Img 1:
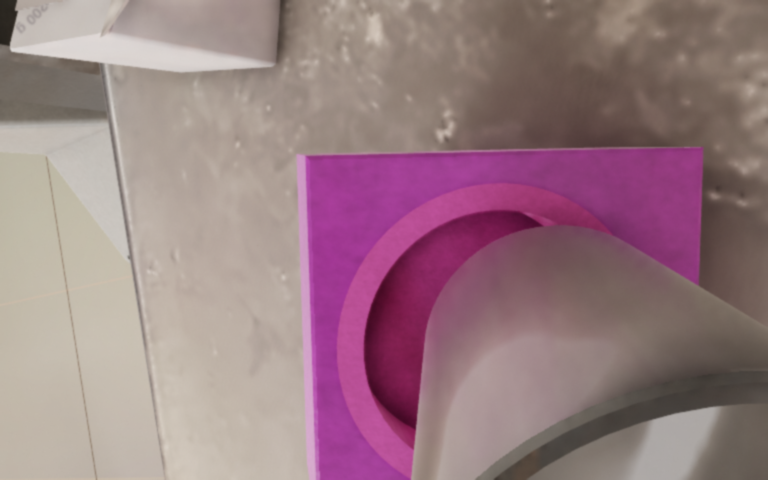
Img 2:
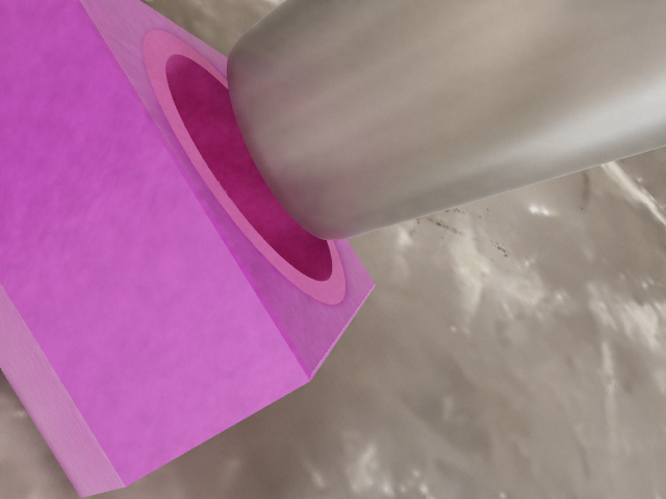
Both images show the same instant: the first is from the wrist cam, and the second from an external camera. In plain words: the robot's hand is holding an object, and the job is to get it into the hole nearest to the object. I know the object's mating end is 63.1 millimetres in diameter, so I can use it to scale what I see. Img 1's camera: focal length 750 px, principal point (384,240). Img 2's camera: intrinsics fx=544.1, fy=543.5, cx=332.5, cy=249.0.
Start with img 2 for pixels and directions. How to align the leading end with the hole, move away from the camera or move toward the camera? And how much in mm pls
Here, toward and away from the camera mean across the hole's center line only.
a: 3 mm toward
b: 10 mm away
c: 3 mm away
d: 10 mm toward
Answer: d
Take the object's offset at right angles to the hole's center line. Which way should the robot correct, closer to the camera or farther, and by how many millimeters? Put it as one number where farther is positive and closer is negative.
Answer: -10 mm
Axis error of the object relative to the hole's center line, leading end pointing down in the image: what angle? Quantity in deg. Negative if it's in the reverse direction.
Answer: -7.5
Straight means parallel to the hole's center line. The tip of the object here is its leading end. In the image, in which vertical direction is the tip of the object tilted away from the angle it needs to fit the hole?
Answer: Up
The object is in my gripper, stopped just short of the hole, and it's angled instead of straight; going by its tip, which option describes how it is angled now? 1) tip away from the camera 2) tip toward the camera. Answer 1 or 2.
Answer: 1
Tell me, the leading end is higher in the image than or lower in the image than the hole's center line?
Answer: higher
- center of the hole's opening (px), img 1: (497,344)
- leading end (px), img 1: (547,339)
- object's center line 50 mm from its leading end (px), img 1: (606,457)
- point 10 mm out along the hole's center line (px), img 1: (510,355)
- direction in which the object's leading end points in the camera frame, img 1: [0.00, -0.29, 0.96]
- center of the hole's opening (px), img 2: (259,168)
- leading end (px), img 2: (290,143)
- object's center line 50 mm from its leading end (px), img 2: (464,56)
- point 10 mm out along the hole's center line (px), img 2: (290,147)
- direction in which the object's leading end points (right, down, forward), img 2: [-0.86, 0.35, 0.37]
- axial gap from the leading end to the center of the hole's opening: 9 mm
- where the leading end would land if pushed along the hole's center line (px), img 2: (264,161)
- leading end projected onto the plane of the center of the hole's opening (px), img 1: (534,330)
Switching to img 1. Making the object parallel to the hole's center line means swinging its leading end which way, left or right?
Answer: left
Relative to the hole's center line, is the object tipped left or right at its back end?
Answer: left
